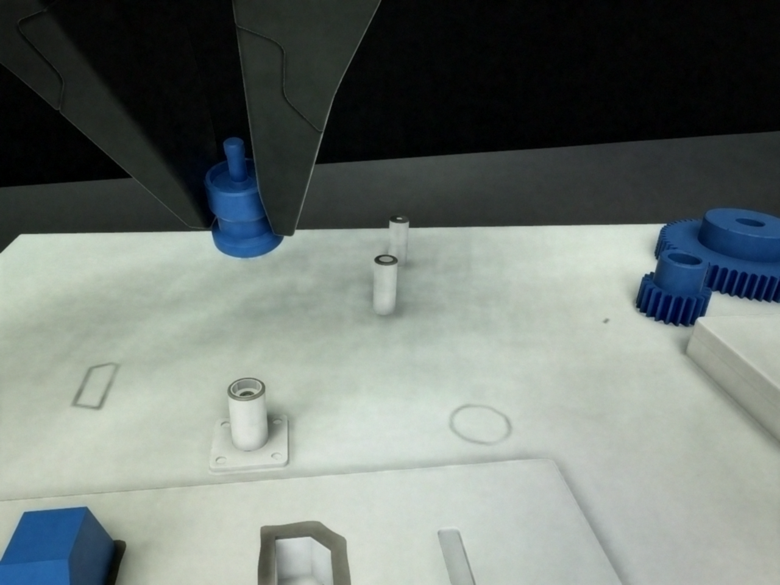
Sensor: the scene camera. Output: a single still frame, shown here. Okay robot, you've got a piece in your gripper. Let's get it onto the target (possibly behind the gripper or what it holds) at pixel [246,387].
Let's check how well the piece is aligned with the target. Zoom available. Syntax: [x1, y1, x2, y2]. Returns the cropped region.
[80, 110, 470, 500]
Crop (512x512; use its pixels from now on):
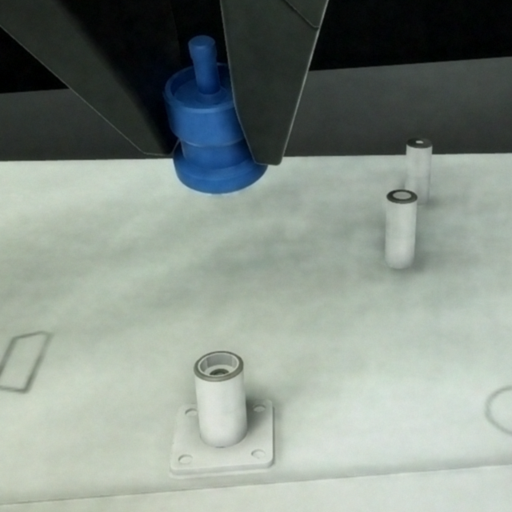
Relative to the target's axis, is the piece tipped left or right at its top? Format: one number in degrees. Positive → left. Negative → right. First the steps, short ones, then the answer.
Bottom at (222, 166)
20 mm back along its center line: (203, 55)
If it were straight, that would be at (214, 40)
The difference has a component of 11.6 px left
At about 7.1 px/mm, that's 11.6 / 7.1 = 1.6 mm
Its top leans asin(1.6 / 20) = 5° that way, so its bottom points right
So: 5
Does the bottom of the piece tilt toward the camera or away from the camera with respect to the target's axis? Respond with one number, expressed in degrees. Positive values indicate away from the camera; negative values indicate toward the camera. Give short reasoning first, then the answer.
If it were straight, the piece would be seen about 68° from end-on
It's seen about 53° from end-on
Its top leans 68 - 53 = 15° toward the camera, so its bottom points away from the camera
So: 15
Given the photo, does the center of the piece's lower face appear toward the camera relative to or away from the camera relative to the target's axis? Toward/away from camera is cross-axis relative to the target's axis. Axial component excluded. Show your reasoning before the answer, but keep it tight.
Bottom at (222, 166), target at (218, 364)
Gap along the axis ≈ 34.4 mm
Pushed straight on, it lands at (235, 345)
Its miss has a component of 17.1 px away from the camera
Scale that way ≈ 3.29 px/mm
Offset = 17.1 / 3.29 = 5.2 mm
So: away
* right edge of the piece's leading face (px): (268, 161)
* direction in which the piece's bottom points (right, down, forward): [-0.02, 0.73, 0.68]
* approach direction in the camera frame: [-0.04, 0.89, 0.46]
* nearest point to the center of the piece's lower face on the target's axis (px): (203, 180)
